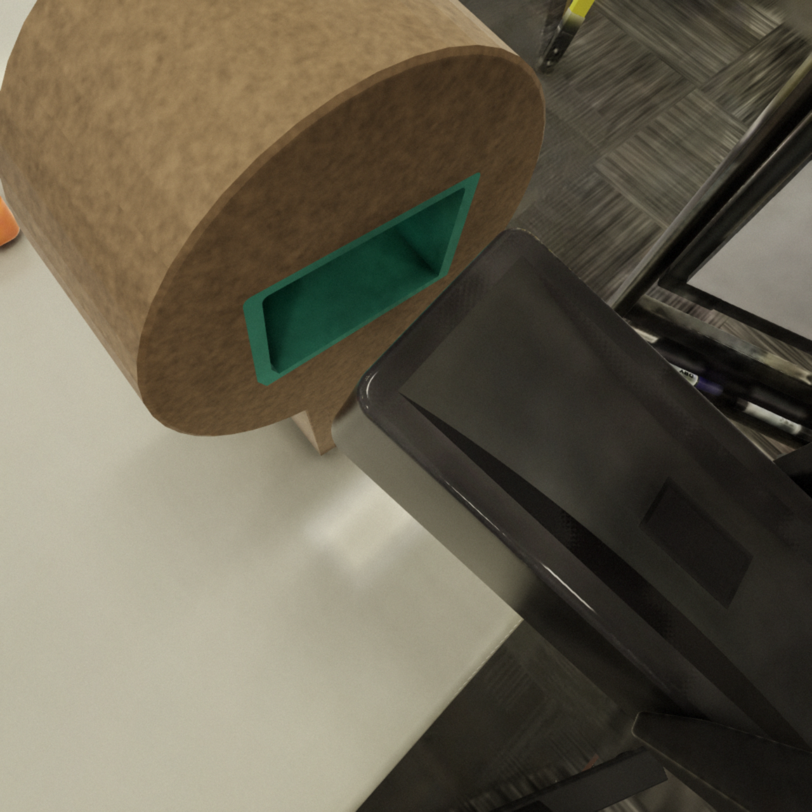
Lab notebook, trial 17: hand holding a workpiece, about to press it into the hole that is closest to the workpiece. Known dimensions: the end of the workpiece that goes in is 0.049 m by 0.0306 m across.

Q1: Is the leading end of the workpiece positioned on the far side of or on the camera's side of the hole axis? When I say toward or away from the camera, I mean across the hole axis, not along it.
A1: Camera's side

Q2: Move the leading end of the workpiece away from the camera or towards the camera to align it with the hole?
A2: Away

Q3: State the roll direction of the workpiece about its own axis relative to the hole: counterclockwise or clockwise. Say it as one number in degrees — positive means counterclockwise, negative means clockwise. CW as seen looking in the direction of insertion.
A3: 0

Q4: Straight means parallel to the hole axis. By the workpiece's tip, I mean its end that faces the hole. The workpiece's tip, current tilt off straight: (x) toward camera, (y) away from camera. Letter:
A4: x

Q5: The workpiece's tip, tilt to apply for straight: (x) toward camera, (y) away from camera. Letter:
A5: y

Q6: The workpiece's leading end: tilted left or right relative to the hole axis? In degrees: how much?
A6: Left, 6 degrees

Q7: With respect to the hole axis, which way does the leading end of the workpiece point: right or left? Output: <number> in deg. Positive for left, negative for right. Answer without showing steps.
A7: 6

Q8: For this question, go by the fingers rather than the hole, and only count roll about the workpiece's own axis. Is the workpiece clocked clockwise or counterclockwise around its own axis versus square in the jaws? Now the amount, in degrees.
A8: Counterclockwise, 9 degrees
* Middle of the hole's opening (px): (366, 285)
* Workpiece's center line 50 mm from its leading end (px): (601, 502)
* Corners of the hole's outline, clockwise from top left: (261, 298), (469, 183), (438, 275), (272, 377)
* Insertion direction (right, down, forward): [-0.63, -0.75, 0.22]
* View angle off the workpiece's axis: 87 degrees
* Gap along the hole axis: 16.7 mm
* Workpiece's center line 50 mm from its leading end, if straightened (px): (595, 534)
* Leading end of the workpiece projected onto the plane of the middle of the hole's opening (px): (360, 267)
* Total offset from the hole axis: 8.6 mm
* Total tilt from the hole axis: 16 degrees
